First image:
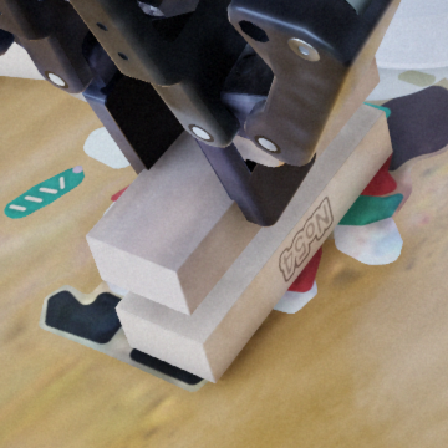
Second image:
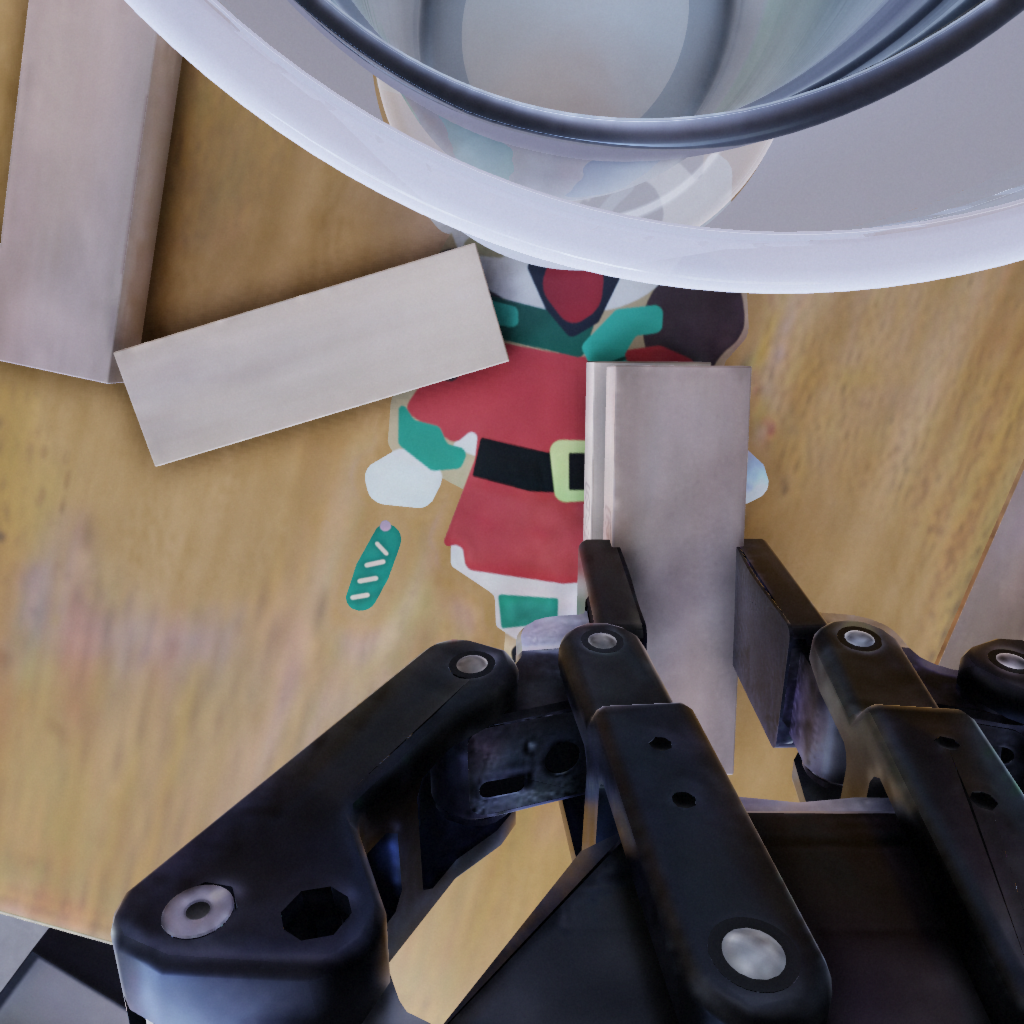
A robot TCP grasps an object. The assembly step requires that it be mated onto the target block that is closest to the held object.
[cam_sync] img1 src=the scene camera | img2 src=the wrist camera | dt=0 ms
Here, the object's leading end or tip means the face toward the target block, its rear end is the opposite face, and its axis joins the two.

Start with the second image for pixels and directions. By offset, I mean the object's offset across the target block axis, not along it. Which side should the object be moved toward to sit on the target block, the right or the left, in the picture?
left
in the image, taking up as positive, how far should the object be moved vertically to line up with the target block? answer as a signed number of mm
+1.1 mm
